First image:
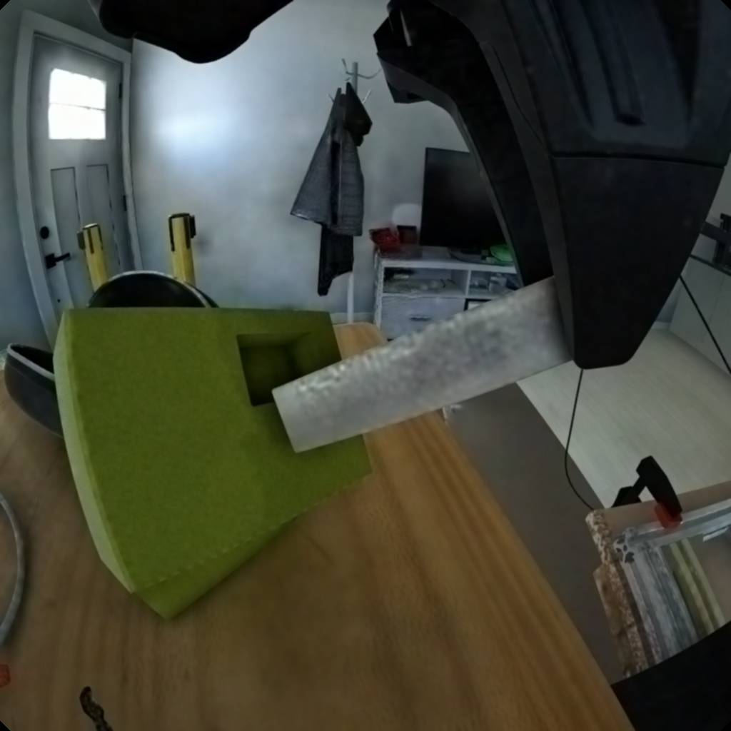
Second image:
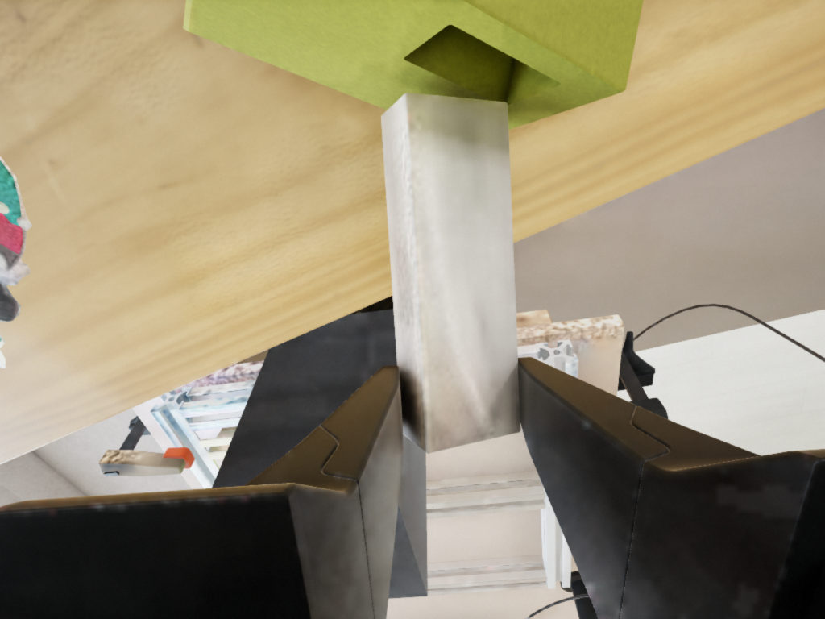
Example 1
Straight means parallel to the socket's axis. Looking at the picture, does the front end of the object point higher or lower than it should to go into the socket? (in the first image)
lower
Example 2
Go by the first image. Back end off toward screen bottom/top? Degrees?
Toward screen top, 3°
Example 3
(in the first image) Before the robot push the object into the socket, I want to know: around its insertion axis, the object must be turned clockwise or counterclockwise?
Clockwise
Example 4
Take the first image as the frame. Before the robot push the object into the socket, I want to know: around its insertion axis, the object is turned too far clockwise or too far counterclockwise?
Too far counterclockwise
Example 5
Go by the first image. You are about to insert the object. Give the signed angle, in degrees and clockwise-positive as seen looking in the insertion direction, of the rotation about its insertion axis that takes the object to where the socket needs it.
+6°
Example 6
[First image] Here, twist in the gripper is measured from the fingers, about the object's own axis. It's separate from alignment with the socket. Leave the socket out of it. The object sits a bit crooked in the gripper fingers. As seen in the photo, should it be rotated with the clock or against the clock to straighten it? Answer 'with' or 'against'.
against
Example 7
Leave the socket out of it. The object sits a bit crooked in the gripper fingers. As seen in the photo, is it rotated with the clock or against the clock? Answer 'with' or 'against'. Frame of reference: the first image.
with
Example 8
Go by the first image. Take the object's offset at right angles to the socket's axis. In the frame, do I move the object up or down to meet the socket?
up
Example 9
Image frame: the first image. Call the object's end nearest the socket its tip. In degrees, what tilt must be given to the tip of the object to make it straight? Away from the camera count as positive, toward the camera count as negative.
+14°
